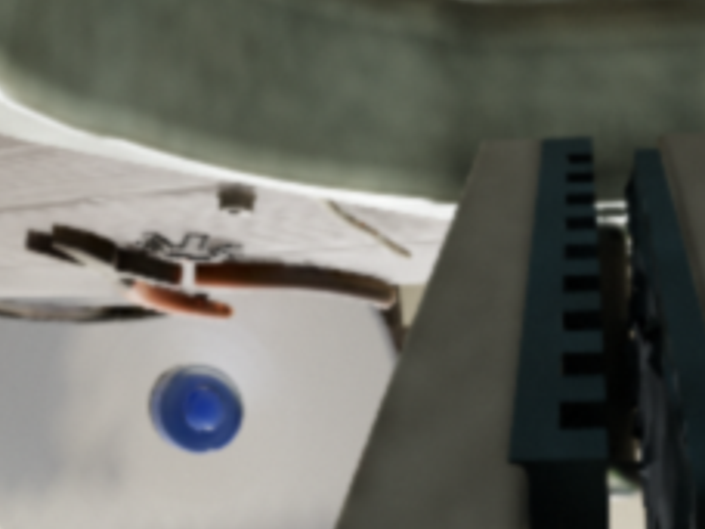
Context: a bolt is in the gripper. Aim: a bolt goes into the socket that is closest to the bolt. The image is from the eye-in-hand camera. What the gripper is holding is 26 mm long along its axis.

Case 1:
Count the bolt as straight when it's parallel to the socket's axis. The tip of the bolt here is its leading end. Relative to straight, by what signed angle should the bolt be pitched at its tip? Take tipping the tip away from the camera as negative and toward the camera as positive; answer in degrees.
+12.2°
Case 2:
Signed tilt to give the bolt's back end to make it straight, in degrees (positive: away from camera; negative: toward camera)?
+12.2°
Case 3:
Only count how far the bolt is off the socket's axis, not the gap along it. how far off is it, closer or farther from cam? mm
closer, 3.5 mm
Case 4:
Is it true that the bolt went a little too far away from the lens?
No
